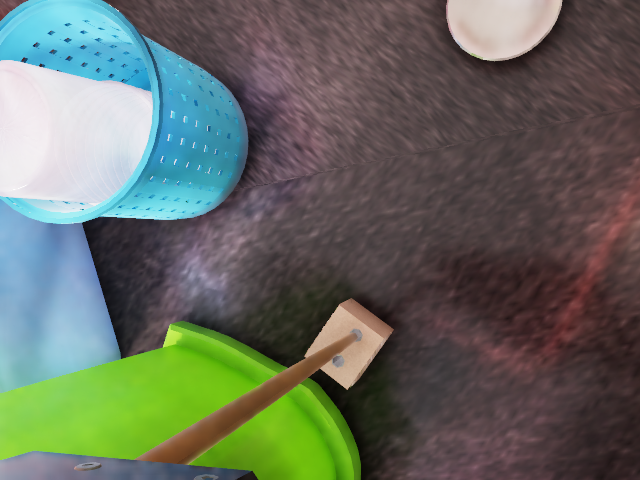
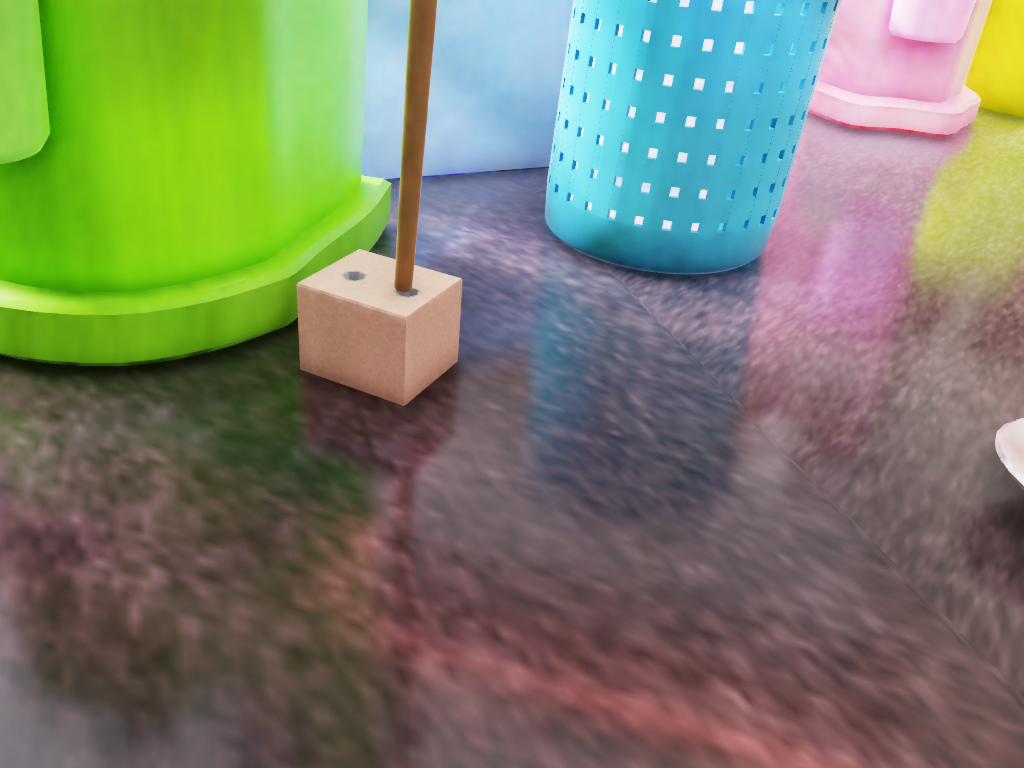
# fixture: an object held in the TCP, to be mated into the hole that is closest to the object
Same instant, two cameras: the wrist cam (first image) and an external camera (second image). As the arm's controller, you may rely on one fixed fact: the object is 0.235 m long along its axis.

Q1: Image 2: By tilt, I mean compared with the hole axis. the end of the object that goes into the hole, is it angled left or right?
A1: left
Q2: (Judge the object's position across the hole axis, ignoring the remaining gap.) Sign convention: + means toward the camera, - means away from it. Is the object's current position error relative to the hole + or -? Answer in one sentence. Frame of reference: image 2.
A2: The error is -.
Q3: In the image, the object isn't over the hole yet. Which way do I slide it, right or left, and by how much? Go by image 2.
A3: Right, 0.9 mm
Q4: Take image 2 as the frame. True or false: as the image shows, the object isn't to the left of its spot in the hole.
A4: False
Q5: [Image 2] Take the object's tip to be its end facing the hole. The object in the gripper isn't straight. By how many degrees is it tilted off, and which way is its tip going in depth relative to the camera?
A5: 2°, tip away from the camera
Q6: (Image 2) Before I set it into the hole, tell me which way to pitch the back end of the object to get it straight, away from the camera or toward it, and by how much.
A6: Away from the camera by 2°
